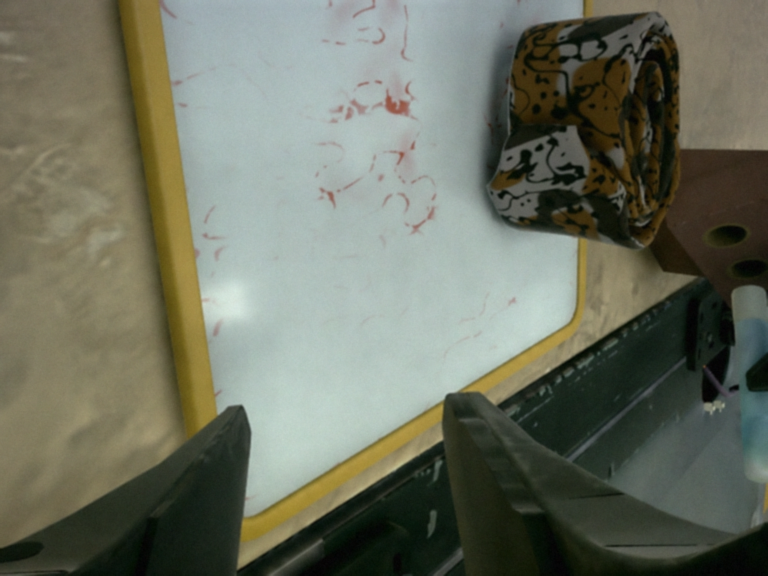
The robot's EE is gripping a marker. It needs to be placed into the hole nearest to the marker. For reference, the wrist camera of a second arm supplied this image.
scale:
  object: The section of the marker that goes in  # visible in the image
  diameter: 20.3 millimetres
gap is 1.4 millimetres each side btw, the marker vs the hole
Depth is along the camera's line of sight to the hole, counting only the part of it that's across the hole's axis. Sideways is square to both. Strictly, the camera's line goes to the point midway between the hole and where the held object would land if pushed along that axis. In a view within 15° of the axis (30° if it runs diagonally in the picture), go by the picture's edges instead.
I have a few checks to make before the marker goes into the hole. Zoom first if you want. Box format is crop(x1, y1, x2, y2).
crop(598, 240, 768, 410)
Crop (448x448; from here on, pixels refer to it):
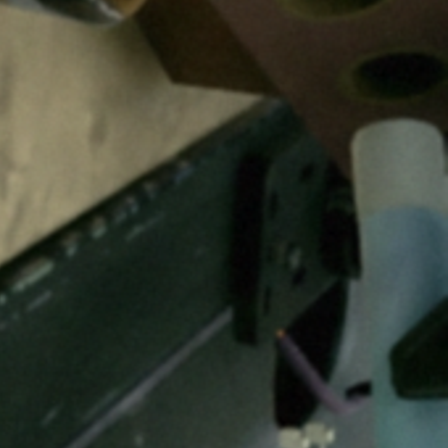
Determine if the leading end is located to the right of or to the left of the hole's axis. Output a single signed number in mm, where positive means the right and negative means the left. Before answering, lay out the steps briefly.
Leading end at [396, 136], hole at [396, 76]
Gap along the axis ≈ 18.7 mm
Pushed straight in, it lands at [385, 74]
Its miss has a component of 10.8 px to the left
Scale that way ≈ 4.34 px/mm
Offset = 10.8 / 4.34 = 2.5 mm
Answer: -2.5
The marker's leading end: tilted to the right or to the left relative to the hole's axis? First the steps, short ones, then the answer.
Leading end at [396, 136]
50 mm back along its center line: [412, 315]
If it were straight, that would be at [427, 315]
The difference has a component of 14.7 px to the left
At about 4.68 px/mm, that's 14.7 / 4.68 = 3.1 mm
Its back end leans asin(3.1 / 50) = 4° that way, so its leading end points to the right
Answer: right
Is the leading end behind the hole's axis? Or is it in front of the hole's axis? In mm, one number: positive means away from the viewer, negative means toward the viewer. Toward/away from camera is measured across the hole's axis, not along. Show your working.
Leading end at [396, 136], hole at [396, 76]
Gap along the axis ≈ 18.7 mm
Pushed straight in, it lands at [385, 74]
Its miss has a component of 3.5 px toward the viewer
Scale that way ≈ 1.96 px/mm
Offset = 3.5 / 1.96 = 1.8 mm
Answer: -1.8
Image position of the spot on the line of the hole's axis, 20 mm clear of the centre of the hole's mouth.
[408, 142]
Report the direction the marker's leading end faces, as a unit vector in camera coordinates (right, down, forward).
[0.18, -0.86, 0.48]
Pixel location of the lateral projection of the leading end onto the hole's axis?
[407, 138]
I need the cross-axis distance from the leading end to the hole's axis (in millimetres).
3.0 mm
